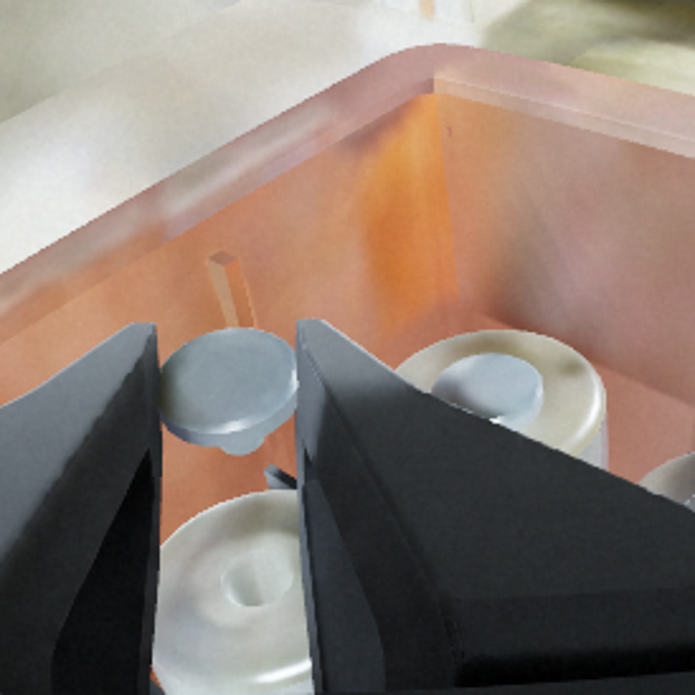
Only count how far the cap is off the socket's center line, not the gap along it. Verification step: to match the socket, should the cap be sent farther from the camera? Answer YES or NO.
YES
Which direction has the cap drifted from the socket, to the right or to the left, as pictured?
It has drifted to the right.
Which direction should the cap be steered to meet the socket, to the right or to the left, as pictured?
It should be steered to the left.
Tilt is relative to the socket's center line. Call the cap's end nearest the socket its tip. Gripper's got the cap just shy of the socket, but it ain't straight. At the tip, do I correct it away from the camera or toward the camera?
Toward
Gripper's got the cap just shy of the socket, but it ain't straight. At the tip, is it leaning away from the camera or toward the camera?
Away
